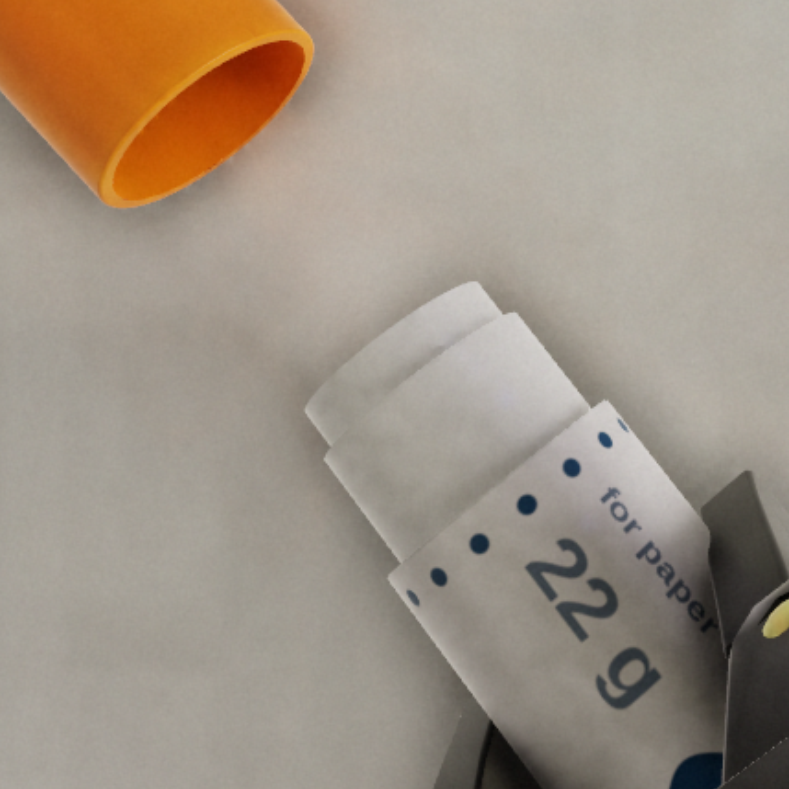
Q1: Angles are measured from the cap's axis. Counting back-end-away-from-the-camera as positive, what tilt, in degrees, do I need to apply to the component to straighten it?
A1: 3.6 degrees
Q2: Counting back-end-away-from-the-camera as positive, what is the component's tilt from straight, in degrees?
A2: -3.6 degrees
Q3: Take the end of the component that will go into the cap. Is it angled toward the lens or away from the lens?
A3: Away from the lens
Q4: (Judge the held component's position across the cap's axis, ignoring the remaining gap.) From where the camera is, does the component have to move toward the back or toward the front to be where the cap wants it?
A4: back
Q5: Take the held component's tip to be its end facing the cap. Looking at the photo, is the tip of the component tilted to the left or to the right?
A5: To the right.
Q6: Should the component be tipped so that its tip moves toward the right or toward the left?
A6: Its tip should move toward the left.
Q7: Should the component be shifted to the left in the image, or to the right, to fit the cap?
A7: It should be shifted to the right.
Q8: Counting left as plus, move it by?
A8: -2.2 mm
